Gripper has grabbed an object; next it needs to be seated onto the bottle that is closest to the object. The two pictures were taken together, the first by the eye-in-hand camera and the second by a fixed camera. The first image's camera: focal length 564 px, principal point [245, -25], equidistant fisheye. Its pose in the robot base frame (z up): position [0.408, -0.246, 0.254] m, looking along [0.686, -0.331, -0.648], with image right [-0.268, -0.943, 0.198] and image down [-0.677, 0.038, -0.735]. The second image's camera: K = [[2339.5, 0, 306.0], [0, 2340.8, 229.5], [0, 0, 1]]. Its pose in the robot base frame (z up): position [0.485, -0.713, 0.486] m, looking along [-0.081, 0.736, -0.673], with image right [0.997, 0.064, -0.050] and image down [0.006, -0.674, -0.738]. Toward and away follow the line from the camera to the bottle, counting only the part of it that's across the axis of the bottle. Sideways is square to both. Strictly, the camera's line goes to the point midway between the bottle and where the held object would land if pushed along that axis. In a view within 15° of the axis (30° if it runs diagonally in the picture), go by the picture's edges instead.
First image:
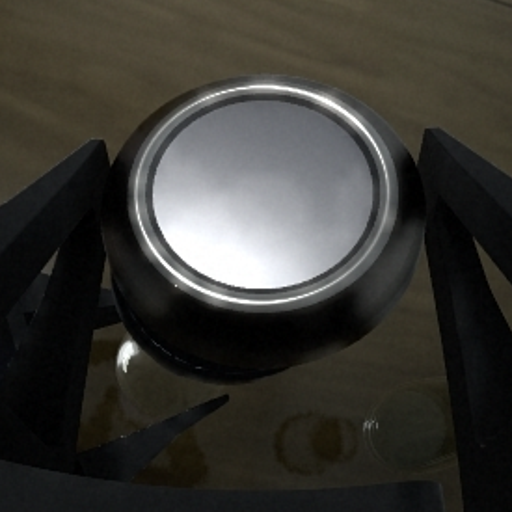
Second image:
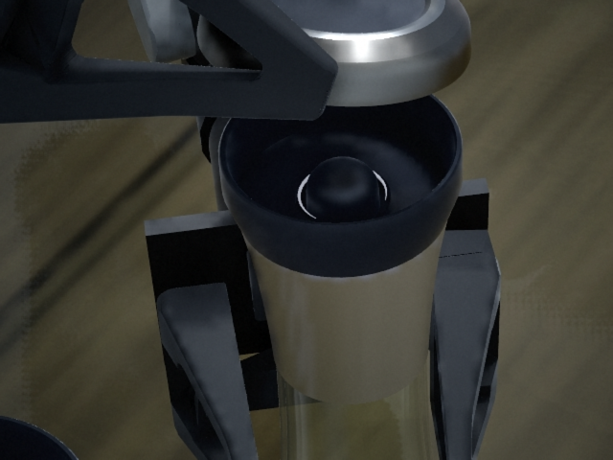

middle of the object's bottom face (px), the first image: [263, 214]
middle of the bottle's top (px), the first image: [232, 264]
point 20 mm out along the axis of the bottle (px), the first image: [248, 235]
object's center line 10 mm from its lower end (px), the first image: [262, 190]
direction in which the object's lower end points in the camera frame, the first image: [0.03, 0.78, 0.63]
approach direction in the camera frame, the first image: [-0.20, 0.74, 0.65]
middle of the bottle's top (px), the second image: [340, 144]
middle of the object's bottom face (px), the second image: [334, 43]
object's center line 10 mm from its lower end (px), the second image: [337, 4]
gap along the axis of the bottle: 31.3 mm
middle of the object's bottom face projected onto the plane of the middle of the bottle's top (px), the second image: [339, 145]
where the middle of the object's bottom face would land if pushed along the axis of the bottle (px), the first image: [234, 264]
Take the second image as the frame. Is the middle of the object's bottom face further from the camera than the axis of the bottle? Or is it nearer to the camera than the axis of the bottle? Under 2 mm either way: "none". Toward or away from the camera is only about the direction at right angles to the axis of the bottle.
none
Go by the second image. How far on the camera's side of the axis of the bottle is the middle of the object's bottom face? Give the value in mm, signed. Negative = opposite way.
0.6
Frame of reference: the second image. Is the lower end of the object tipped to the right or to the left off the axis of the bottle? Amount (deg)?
left, 7 degrees
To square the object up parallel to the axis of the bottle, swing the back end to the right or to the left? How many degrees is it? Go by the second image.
left, 7 degrees
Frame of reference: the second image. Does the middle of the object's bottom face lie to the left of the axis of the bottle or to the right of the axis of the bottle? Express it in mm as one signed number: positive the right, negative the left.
-0.1
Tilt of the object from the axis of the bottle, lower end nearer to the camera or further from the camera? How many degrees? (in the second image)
nearer, 12 degrees
